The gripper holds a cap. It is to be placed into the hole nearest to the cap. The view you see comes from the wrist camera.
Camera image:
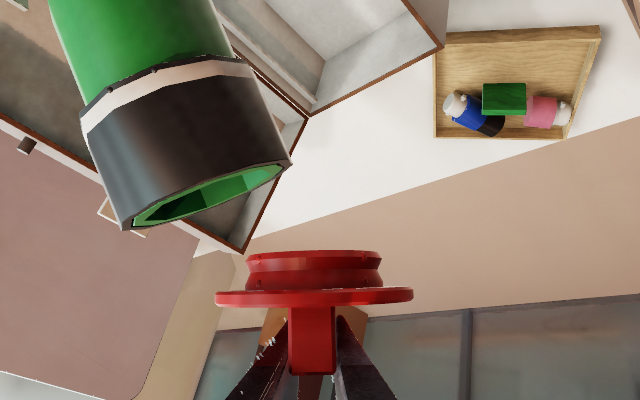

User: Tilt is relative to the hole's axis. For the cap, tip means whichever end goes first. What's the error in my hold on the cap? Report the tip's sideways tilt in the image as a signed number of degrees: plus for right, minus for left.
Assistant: 22°

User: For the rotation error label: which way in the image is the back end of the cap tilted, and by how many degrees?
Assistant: Left, 22°

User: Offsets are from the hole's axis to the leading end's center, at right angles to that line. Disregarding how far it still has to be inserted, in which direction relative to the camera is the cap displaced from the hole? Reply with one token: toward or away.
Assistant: toward

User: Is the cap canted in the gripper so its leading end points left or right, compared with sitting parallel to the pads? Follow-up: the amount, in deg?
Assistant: 0°

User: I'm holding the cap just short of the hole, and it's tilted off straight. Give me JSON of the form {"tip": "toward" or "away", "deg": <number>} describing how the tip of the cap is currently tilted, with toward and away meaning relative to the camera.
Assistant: {"tip": "away", "deg": 5}

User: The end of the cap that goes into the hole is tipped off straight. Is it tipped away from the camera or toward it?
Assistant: away

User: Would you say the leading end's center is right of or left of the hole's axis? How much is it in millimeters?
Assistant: Right, 23.2 mm

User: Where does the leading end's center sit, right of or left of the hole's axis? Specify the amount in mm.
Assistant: Right, 23.2 mm

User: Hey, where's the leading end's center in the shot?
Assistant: (313, 255)

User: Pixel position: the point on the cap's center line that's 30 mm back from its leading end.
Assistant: (316, 358)

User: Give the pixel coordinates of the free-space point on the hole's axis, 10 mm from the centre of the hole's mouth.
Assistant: (221, 223)

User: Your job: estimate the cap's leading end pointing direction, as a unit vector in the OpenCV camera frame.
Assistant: [-0.03, -0.98, 0.18]

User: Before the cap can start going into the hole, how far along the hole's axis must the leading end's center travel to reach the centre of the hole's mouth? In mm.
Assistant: 31.5 mm

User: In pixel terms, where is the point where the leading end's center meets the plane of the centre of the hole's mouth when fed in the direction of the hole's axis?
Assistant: (273, 160)

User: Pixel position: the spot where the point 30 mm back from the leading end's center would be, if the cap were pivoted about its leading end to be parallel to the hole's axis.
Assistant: (352, 347)
